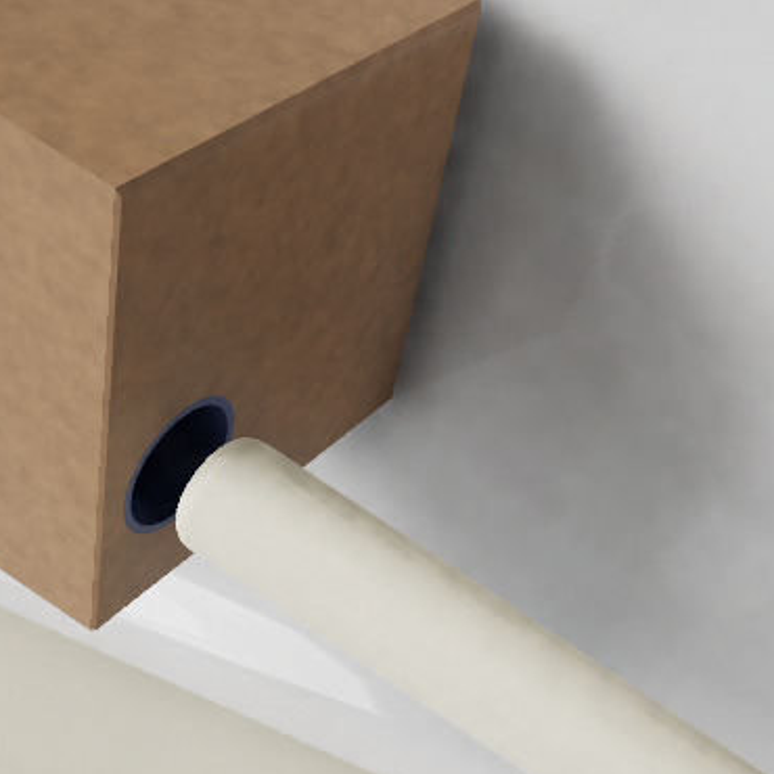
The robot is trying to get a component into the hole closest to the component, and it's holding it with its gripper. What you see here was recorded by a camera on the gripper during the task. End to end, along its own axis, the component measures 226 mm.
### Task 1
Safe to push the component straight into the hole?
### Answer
No. Tilt the component's back end 5 deg toward the viewer, pivoting on its leading end. Shift the component 5 mm away from the viewer. Then guide it straight in.
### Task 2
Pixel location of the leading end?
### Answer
(207, 482)
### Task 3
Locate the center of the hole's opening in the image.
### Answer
(180, 465)
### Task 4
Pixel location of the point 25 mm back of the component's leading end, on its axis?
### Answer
(396, 608)
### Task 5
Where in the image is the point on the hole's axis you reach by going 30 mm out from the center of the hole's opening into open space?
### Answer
(396, 608)
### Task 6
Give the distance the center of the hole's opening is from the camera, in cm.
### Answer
19.1 cm
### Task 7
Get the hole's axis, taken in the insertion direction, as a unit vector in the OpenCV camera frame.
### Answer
[-0.84, -0.53, 0.11]
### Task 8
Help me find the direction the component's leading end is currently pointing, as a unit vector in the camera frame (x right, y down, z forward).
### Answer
[-0.84, -0.55, 0.04]
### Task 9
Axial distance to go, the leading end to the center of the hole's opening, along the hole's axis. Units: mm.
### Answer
6 mm
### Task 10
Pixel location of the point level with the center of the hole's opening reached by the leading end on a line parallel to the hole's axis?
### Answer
(163, 453)
